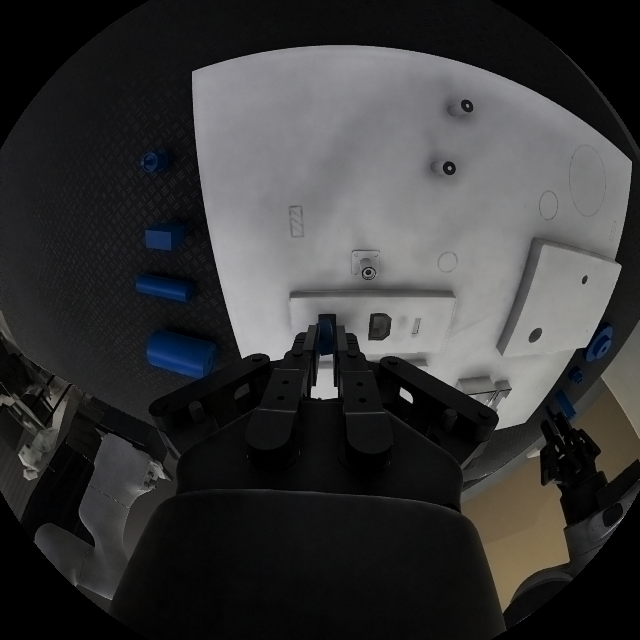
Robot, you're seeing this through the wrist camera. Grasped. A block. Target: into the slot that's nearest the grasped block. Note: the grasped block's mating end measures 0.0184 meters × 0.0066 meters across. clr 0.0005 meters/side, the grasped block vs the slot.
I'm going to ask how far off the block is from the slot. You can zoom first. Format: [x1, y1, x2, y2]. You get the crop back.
[260, 290, 360, 390]
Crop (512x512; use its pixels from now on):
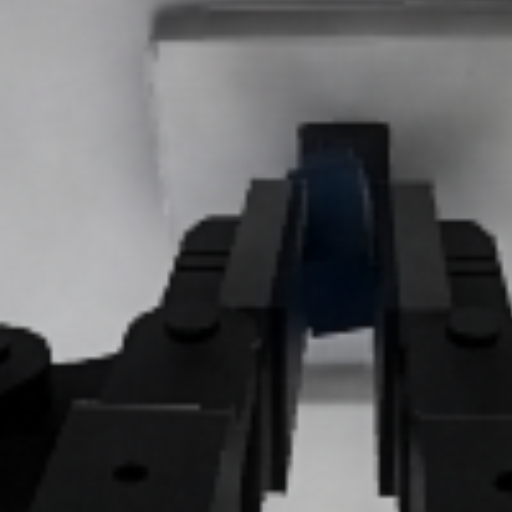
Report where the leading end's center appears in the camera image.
(342, 211)
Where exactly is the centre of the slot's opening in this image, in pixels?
(345, 196)
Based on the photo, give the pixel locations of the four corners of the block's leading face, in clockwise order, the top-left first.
(303, 154), (351, 144), (379, 267), (333, 276)
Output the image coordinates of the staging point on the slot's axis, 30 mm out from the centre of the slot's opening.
(340, 346)
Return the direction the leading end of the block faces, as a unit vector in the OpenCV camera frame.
[0.04, -0.33, 0.94]
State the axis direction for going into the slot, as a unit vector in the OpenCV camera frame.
[0.05, -0.57, 0.82]
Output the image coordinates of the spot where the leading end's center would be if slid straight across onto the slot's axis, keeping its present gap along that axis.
(345, 211)
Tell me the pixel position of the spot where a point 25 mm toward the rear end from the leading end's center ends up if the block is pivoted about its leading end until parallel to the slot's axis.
(337, 337)
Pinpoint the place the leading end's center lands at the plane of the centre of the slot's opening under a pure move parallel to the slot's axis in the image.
(342, 197)
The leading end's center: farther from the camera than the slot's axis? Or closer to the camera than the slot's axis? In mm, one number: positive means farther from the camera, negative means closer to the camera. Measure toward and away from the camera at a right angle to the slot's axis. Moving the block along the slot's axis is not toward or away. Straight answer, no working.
0.1
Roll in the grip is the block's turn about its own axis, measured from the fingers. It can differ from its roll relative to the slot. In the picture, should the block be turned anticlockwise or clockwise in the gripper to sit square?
clockwise
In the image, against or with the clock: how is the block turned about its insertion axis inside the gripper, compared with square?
against the clock
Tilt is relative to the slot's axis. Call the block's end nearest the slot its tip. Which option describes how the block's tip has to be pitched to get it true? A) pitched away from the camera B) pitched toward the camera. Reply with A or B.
B
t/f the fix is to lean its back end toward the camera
false
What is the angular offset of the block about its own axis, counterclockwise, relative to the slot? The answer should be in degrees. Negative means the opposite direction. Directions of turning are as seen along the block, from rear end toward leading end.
11
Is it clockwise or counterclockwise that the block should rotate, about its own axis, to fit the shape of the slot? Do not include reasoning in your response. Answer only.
Clockwise
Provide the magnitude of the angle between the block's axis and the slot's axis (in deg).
15 deg
